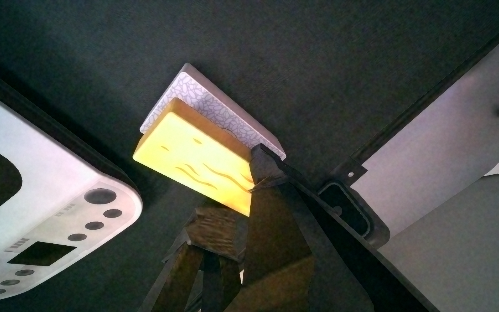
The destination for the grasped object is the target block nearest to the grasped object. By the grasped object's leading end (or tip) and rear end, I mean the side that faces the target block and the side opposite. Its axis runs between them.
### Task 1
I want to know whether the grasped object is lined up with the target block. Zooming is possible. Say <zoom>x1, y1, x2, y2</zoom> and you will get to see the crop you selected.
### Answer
<zoom>70, 20, 310, 260</zoom>
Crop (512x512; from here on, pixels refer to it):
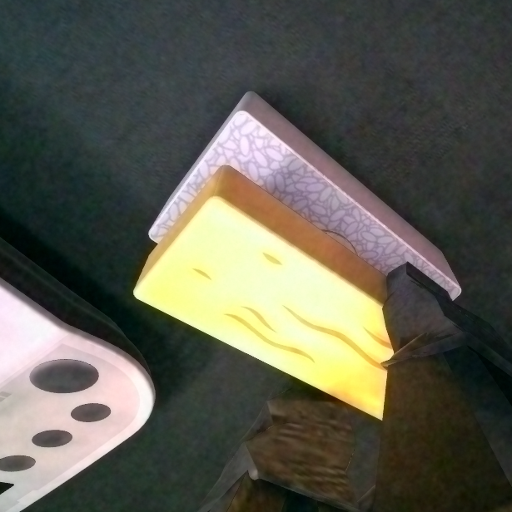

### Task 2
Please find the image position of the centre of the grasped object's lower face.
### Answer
(352, 315)

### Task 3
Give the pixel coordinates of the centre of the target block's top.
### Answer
(320, 267)

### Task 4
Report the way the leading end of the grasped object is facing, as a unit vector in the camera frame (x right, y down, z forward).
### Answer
[-0.07, -0.66, 0.75]

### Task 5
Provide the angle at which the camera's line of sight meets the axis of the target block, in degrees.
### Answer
29.7 degrees

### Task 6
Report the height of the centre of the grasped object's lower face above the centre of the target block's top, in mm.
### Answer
21.2 mm

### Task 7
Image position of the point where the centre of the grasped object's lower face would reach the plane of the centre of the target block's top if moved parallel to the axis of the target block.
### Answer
(344, 265)

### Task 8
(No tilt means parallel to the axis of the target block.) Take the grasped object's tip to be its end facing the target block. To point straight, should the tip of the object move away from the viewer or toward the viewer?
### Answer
away

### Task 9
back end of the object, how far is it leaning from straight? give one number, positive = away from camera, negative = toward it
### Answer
+8.4°
